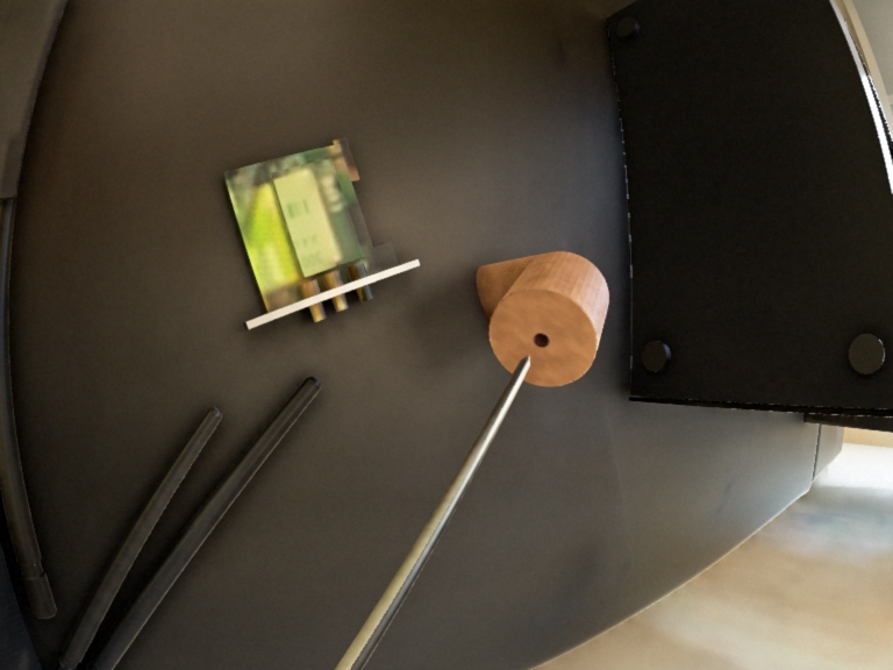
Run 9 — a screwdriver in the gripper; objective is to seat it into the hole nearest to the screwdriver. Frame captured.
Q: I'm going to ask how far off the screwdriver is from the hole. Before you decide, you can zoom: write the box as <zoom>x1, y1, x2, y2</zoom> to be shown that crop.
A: <zoom>470, 320, 590, 440</zoom>
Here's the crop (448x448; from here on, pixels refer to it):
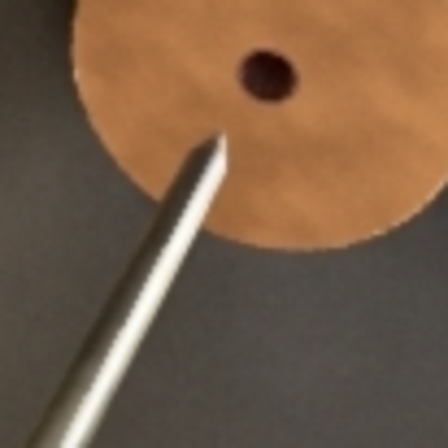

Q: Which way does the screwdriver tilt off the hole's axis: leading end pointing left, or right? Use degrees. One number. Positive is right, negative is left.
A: 0

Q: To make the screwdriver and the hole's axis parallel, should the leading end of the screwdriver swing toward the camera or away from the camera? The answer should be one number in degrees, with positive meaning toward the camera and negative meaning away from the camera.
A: 4

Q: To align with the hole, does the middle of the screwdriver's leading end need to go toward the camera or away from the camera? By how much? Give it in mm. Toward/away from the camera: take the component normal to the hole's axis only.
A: toward, 1 mm

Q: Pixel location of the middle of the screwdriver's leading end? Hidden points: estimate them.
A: (219, 136)

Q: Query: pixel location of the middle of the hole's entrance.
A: (267, 76)

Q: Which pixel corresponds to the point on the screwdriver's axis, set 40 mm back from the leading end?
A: (98, 365)

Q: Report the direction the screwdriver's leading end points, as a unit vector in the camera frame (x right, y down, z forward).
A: [0.38, -0.41, 0.83]

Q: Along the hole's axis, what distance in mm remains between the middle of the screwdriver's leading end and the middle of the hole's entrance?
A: 13 mm

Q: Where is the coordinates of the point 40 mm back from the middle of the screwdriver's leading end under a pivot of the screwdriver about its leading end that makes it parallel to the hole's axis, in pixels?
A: (85, 388)

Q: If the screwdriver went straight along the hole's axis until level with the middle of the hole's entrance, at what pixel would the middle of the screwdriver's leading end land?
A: (251, 73)
